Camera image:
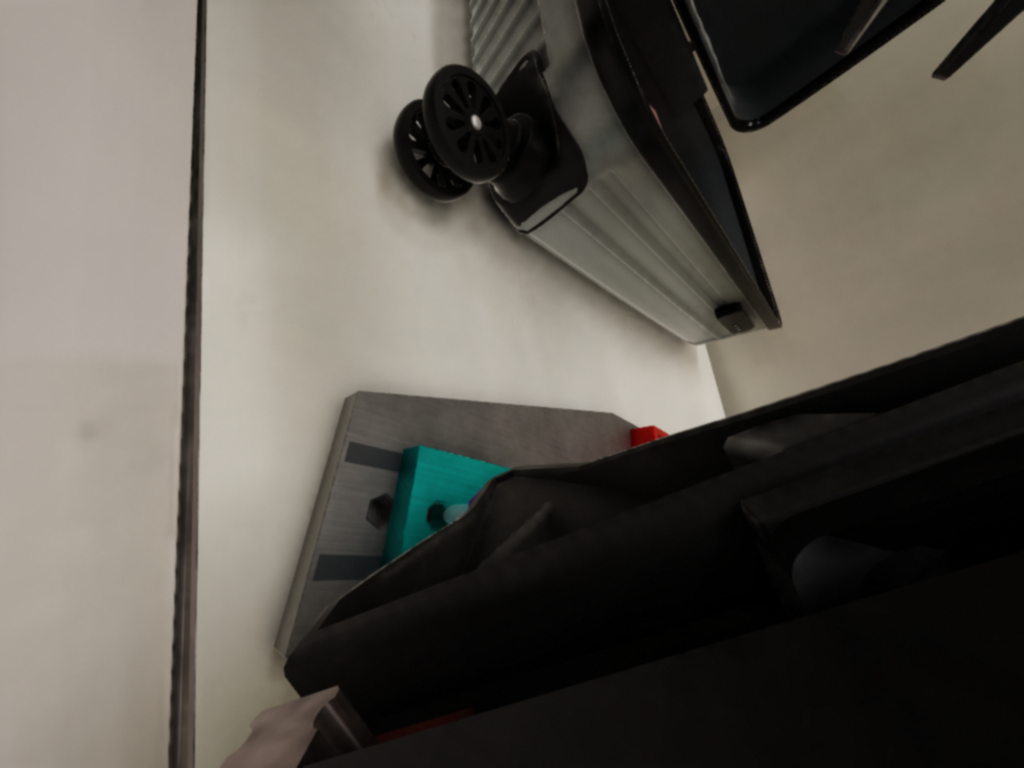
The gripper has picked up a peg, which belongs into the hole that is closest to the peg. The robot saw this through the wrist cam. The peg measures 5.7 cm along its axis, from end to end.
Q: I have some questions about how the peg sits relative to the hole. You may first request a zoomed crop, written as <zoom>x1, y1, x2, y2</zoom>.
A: <zoom>380, 460, 480, 560</zoom>
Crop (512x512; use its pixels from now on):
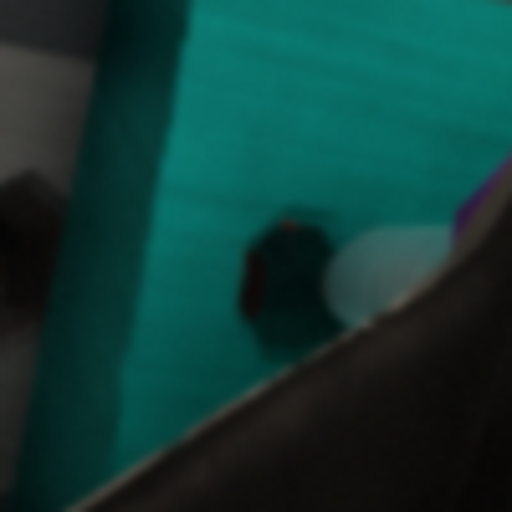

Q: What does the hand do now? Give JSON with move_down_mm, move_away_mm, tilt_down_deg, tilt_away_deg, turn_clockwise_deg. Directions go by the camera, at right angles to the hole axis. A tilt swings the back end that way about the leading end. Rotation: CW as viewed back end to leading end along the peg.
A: {"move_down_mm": 0.1, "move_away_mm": -1.8, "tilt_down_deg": 0, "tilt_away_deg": 0, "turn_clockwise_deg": 0}
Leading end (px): [349, 282]
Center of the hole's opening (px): [301, 284]
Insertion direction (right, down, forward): [-0.71, 0.25, 0.66]
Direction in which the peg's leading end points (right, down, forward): [-0.70, 0.24, 0.67]
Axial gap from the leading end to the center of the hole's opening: 4 mm
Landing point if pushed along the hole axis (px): [320, 282]
